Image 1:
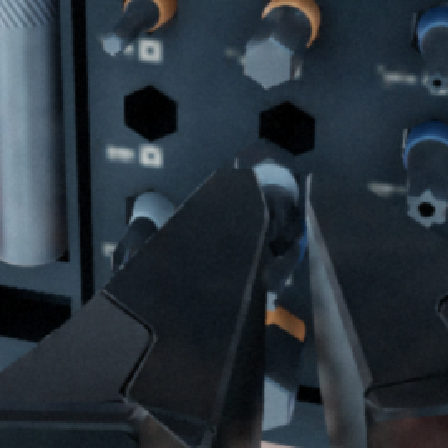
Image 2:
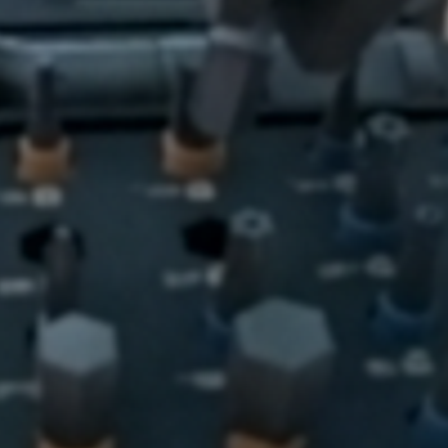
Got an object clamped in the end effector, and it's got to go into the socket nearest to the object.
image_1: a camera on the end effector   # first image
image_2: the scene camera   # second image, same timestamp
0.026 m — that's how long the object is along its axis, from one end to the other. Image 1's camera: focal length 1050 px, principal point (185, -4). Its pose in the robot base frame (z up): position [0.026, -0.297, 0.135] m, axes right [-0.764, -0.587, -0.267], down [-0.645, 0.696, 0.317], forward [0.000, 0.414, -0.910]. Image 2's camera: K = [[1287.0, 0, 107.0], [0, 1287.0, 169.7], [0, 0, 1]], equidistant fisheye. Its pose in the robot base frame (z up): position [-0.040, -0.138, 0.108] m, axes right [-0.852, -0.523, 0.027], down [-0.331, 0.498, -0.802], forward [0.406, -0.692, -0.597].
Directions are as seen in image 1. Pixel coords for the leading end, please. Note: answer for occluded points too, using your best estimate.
(263, 167)

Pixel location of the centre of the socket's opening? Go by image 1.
(287, 130)

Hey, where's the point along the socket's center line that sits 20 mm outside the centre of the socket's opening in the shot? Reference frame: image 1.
(254, 210)

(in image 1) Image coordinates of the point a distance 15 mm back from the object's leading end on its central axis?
(272, 208)

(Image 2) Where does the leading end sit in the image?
(217, 126)

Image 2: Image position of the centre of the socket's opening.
(213, 238)

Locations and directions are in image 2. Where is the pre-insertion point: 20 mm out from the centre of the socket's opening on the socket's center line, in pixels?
(228, 86)

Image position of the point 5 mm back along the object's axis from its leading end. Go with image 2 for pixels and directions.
(230, 83)

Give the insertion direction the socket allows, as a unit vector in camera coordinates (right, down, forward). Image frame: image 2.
[-0.03, 0.80, 0.60]

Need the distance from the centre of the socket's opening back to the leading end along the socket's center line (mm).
13.7 mm

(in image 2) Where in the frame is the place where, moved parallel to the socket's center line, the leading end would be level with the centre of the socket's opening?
(207, 227)

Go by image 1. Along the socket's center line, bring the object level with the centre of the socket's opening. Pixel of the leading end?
(285, 116)

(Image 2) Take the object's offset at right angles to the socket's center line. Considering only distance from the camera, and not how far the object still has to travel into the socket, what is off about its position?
It is too far from the camera

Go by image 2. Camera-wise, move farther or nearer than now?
Nearer

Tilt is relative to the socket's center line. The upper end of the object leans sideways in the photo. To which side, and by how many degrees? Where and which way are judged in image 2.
Right, 11.0°

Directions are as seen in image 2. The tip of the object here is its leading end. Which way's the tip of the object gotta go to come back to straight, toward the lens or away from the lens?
Away
